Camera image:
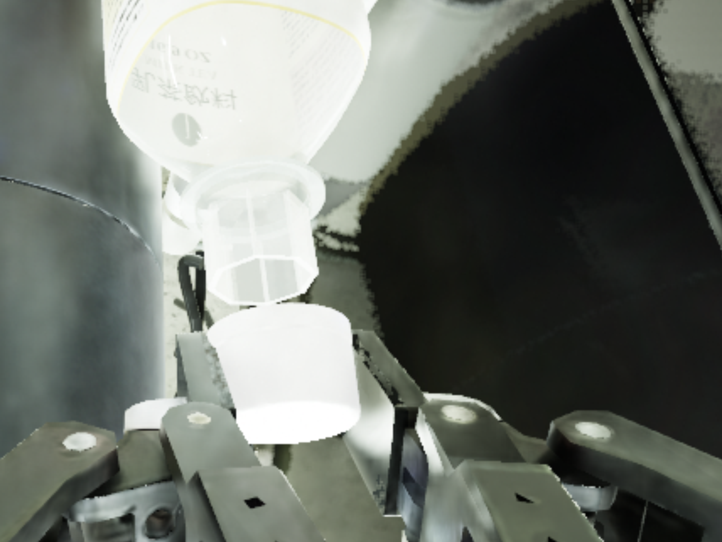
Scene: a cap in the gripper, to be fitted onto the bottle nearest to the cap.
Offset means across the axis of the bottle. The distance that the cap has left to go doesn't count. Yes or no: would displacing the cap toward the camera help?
No

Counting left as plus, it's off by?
-1.7 mm

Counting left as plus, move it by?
1.7 mm

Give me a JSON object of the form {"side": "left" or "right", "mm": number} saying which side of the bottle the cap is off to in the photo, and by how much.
{"side": "right", "mm": 1.7}

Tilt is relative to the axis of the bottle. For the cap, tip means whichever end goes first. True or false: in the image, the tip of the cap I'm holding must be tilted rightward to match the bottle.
False

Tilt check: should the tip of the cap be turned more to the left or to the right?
left
